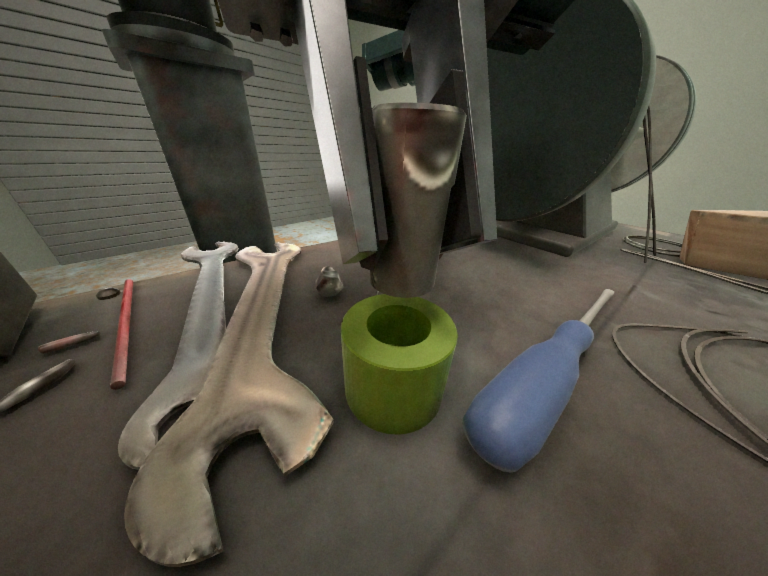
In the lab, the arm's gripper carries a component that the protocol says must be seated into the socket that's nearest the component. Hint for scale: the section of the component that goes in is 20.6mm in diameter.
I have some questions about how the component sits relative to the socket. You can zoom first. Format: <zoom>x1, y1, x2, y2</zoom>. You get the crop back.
<zoom>160, 60, 510, 410</zoom>
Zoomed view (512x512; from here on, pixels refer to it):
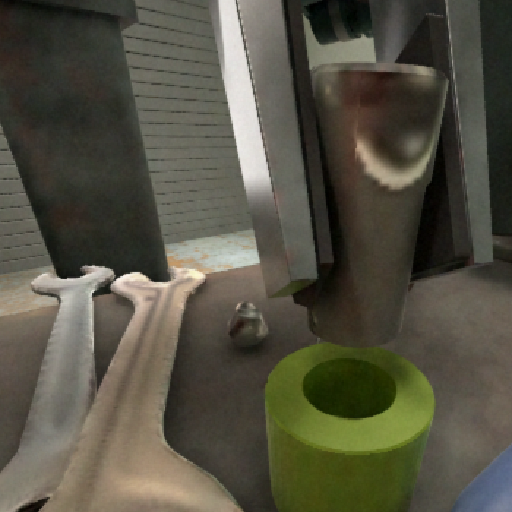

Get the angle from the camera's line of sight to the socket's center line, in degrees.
51

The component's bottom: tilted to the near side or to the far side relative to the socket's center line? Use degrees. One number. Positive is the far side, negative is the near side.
1

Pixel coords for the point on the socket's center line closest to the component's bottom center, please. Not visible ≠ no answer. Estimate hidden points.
[354, 330]

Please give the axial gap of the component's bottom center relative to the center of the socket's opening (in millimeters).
14.5

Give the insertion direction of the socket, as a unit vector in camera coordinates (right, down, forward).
[-0.04, 0.86, 0.51]

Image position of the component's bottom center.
[353, 321]

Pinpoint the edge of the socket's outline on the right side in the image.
[397, 389]

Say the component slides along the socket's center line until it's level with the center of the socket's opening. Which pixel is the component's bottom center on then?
[349, 375]

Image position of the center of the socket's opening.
[349, 385]

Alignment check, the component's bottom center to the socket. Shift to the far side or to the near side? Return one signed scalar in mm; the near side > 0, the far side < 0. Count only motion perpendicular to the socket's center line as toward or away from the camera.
3.8

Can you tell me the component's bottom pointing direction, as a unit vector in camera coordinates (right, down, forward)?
[-0.04, 0.85, 0.52]

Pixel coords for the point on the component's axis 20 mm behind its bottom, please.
[362, 229]
